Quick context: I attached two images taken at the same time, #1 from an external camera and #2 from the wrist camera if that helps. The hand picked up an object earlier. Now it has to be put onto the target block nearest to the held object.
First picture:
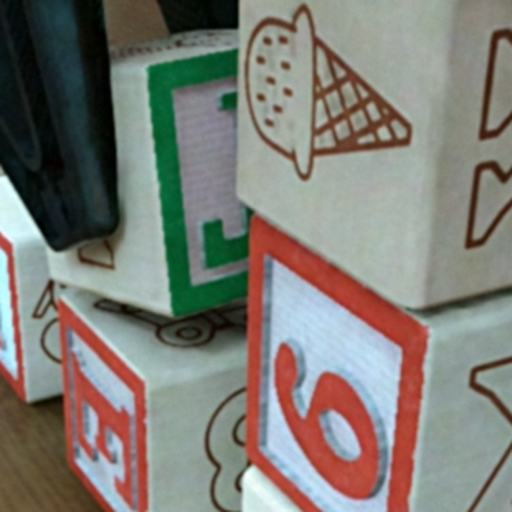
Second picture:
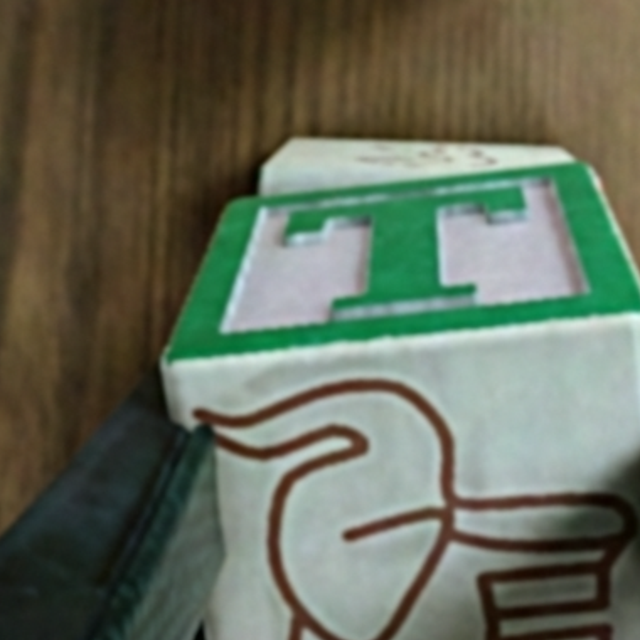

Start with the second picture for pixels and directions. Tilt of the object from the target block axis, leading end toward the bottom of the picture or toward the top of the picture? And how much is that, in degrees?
up, 11°
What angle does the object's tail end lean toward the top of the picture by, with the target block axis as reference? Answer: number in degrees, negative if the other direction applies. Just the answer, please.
-11
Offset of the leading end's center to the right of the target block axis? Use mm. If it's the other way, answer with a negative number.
0.2
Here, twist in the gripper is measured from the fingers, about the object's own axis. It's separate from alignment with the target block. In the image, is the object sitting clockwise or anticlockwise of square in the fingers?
anticlockwise
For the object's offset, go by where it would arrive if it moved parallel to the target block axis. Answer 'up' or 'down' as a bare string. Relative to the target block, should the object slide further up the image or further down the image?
down
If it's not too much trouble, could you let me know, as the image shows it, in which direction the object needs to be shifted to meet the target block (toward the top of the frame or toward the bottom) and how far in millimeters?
Toward the bottom of the frame, 0.8 mm
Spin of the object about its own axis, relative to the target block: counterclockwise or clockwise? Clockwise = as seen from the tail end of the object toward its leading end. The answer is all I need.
counterclockwise
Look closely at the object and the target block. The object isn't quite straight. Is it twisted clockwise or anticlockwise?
anticlockwise
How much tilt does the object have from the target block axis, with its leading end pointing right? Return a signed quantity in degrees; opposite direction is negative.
0
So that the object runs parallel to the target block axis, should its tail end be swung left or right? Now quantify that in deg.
0°
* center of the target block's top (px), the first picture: [196, 309]
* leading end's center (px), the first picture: [198, 275]
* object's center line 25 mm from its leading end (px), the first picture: [179, 83]
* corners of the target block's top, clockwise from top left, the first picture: [54, 291], [240, 249], [350, 327], [143, 381]
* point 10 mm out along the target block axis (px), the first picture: [196, 241]
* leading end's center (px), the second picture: [428, 350]
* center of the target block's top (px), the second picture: [425, 344]
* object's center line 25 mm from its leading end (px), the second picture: [432, 523]
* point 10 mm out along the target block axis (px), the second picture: [427, 375]
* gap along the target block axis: 5.4 mm
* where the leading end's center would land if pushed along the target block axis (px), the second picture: [427, 335]
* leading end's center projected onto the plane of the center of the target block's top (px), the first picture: [198, 311]
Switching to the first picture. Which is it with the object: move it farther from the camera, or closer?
Move it farther from the camera, 0.8 mm.
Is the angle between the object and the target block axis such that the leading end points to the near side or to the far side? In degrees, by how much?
near side, 10°
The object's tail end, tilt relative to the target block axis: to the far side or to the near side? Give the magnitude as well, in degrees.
far side, 10°
